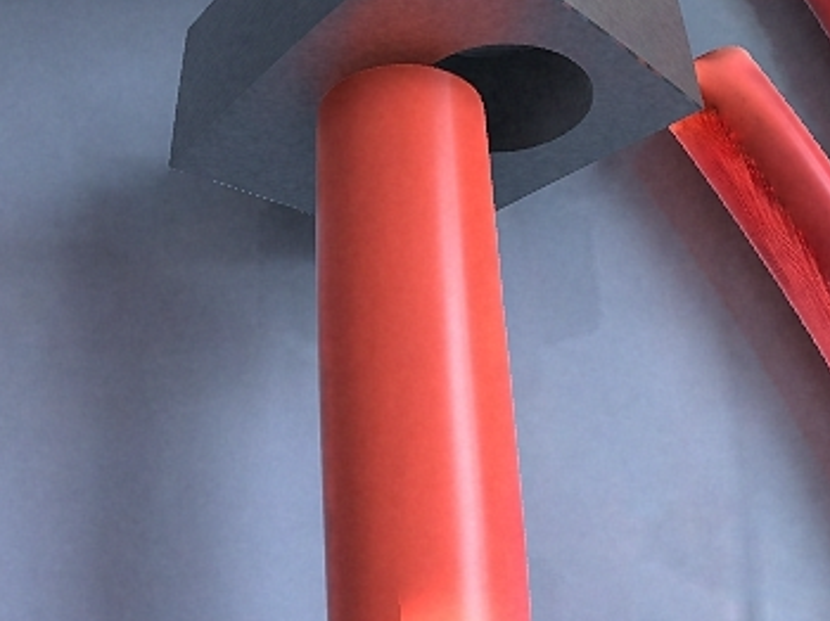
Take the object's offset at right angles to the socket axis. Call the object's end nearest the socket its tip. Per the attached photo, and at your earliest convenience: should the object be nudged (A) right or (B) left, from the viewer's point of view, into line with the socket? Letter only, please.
A

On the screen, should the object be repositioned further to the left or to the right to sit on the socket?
It should be repositioned further to the right.

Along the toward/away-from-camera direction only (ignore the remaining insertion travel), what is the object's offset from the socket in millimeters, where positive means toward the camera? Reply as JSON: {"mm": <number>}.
{"mm": 1}
